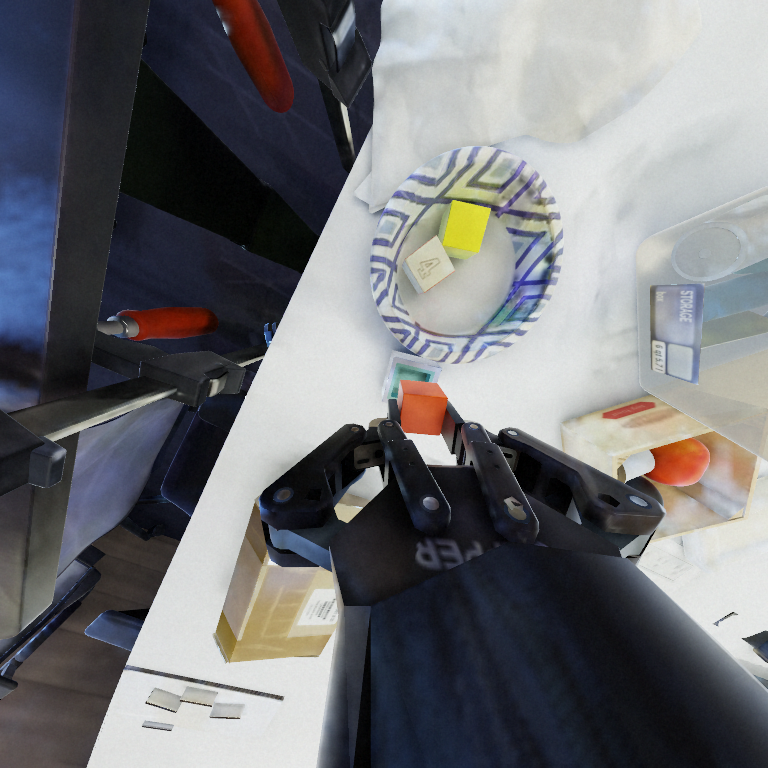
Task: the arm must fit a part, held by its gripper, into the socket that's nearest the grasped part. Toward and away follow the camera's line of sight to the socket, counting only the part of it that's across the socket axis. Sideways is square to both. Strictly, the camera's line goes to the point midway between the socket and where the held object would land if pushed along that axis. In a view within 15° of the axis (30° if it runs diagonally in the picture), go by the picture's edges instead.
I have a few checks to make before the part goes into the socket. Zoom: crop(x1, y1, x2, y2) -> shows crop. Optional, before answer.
crop(360, 330, 460, 430)
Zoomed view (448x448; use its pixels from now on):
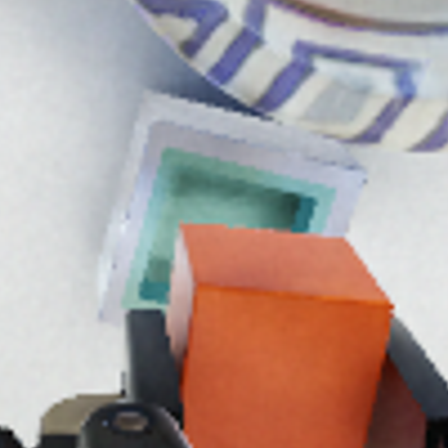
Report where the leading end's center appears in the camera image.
[251, 305]
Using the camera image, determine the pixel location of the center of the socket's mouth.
[226, 249]
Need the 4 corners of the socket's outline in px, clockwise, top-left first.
[174, 163], [318, 198], [275, 329], [137, 297]
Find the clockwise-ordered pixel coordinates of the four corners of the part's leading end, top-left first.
[178, 219], [348, 236], [319, 386], [158, 371]
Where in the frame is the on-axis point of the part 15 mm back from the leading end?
[264, 340]
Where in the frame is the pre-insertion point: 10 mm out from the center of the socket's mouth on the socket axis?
[232, 265]
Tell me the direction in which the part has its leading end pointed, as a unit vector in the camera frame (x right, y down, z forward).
[-0.01, -0.32, 0.95]
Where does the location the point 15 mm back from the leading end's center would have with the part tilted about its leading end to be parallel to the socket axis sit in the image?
[264, 340]
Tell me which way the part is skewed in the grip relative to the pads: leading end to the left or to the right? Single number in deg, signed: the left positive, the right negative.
0
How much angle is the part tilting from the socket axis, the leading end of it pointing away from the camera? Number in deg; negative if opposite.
0
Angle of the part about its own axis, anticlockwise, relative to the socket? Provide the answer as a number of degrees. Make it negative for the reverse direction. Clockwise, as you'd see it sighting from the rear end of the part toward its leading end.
8
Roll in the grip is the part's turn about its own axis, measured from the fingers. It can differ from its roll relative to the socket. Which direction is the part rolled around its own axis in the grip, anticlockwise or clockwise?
clockwise
